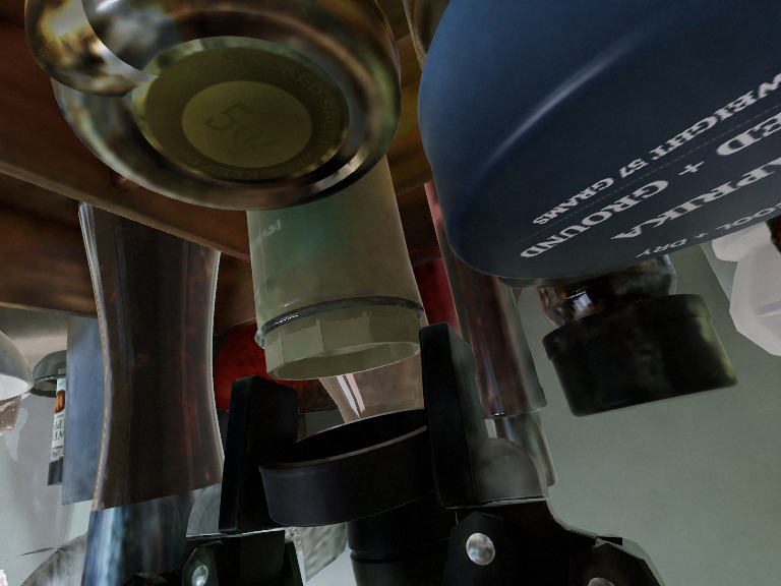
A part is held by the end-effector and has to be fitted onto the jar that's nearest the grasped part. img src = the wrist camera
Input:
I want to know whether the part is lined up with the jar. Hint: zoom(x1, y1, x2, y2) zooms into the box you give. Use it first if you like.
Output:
zoom(100, 210, 460, 570)
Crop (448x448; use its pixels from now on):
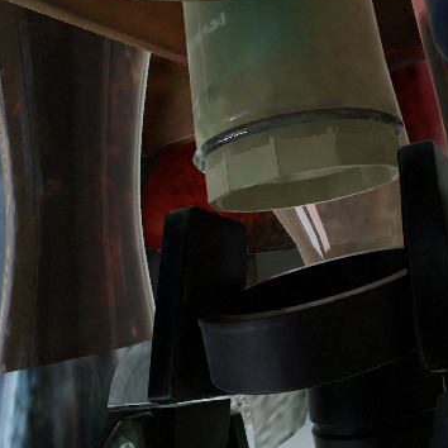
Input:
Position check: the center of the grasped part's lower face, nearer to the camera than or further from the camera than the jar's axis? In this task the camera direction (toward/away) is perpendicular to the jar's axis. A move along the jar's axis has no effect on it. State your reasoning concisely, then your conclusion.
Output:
Leading end at [322, 277], jar at [308, 190]
Gap along the axis ≈ 19.1 mm
Pushed straight on, it lands at [308, 186]
Its miss has a component of 5.0 px nearer to the camera
Scale that way ≈ 0.8 px/mm
Offset = 5.0 / 0.8 = 6.2 mm
So: nearer
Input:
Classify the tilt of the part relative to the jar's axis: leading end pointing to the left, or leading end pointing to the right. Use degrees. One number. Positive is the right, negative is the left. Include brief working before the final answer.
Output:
Leading end at [322, 277]
10 mm back along its center line: [334, 327]
If it were straight, that would be at [331, 329]
The difference has a component of 3.6 px to the right
At about 5.03 px/mm, that's 3.6 / 5.03 = 0.7 mm
Its tail end leans asin(0.7 / 10) = 4° that way, so its leading end points to the left
So: -4
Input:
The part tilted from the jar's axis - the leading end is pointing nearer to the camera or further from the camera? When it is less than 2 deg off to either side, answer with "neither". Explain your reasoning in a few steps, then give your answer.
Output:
If it were straight, the part would be seen about 89° from end-on
It's seen about 99° from end-on
Its tail end leans 99 - 89 = 10° further from the camera, so its leading end points nearer to the camera
So: nearer
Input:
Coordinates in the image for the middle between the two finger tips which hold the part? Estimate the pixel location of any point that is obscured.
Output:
[310, 178]
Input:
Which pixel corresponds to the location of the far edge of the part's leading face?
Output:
[318, 261]
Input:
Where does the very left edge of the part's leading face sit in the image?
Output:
[199, 311]
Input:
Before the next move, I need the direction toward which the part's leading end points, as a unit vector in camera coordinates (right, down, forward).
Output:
[-0.24, -0.96, 0.13]
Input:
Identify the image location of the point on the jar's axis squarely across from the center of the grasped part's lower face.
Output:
[322, 277]
